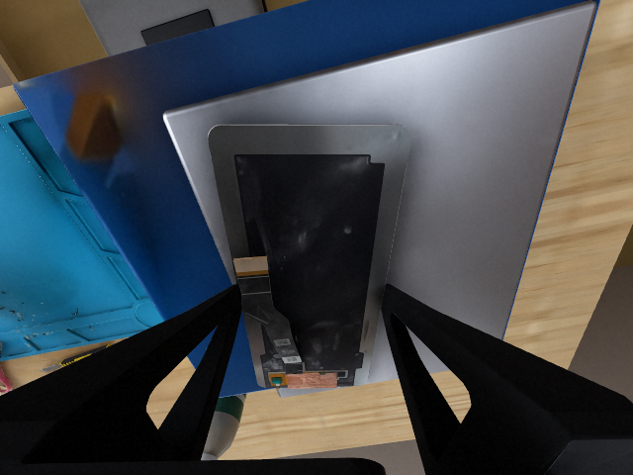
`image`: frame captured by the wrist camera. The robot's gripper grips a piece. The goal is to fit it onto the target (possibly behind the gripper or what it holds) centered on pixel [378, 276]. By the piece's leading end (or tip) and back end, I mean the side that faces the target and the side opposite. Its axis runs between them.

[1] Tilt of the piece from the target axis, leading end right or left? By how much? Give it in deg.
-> Right, 1 degree
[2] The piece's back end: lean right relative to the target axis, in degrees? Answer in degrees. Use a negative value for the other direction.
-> -1
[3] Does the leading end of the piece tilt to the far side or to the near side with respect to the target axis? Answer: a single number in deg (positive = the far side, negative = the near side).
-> -1
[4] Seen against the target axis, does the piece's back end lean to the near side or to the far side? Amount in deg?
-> Far side, 1 degree
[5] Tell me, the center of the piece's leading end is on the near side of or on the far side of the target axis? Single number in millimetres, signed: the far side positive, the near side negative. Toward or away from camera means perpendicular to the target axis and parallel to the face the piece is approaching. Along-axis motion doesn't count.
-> 0.0
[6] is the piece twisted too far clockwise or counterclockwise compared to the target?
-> clockwise
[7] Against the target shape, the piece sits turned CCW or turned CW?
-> CW
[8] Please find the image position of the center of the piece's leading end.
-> [312, 295]
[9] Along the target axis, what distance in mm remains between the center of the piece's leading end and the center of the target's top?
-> 3.2 mm
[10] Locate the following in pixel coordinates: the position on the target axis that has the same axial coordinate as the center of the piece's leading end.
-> [380, 280]
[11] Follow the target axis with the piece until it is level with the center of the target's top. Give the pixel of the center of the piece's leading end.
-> [312, 291]
